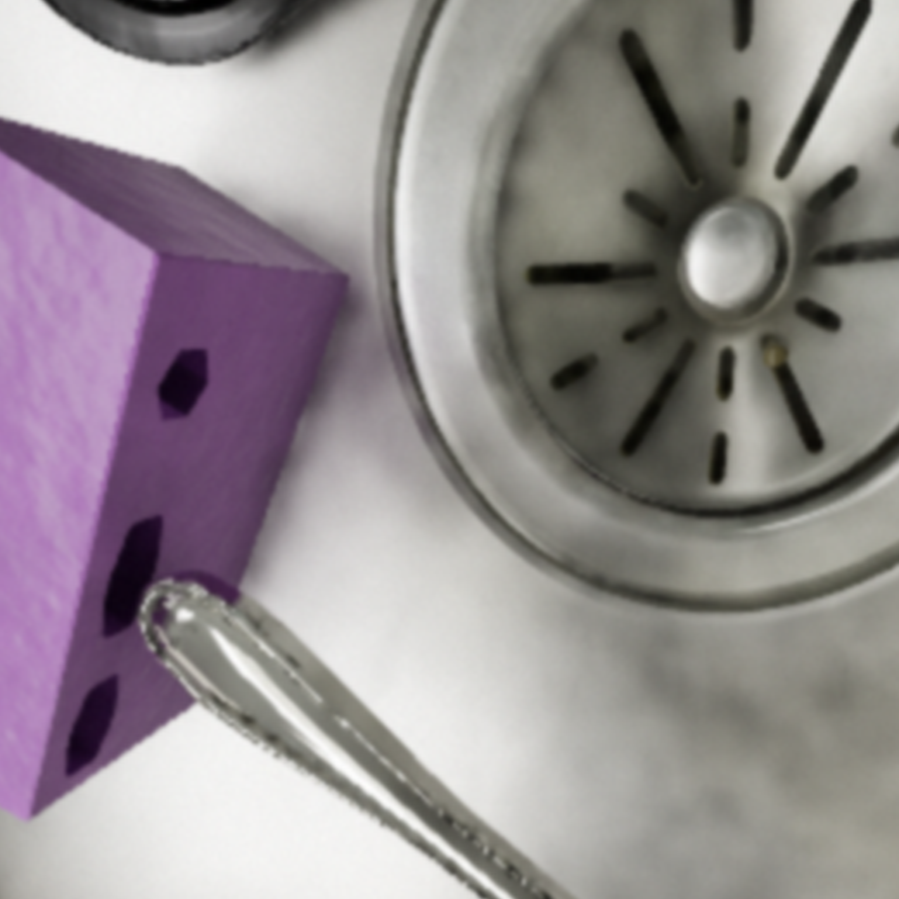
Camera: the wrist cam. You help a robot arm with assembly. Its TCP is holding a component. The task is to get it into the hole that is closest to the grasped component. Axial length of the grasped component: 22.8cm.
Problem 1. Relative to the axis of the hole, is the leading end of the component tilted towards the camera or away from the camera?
Away
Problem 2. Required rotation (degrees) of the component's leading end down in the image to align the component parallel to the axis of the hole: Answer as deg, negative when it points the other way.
7
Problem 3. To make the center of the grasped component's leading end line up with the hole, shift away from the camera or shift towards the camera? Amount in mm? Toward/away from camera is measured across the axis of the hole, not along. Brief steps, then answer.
Leading end at (151, 592), hole at (132, 578)
Gap along the axis ≈ 3.4 mm
Pushed straight in, it lands at (133, 581)
Its miss has a component of 2.8 px away from the camera
Scale that way ≈ 2.94 px/mm
Offset = 2.8 / 2.94 = 1.0 mm
Answer: Towards, 1.0 mm
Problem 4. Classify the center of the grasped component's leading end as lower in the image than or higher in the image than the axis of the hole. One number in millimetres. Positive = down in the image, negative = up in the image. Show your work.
Leading end at (151, 592), hole at (132, 578)
Gap along the axis ≈ 3.4 mm
Pushed straight in, it lands at (133, 581)
Its miss has a component of 1.4 px down in the image
Scale that way ≈ 6.14 px/mm
Offset = 1.4 / 6.14 = 0.2 mm
Answer: 0.2
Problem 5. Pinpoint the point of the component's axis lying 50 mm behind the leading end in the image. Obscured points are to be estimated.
(387, 782)
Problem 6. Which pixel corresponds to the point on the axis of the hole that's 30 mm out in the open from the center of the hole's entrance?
(291, 676)
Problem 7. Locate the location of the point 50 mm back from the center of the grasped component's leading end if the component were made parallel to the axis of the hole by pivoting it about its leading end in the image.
(412, 752)
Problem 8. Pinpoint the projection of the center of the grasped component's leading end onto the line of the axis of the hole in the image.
(150, 589)
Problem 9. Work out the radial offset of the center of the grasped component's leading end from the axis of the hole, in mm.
1.0 mm
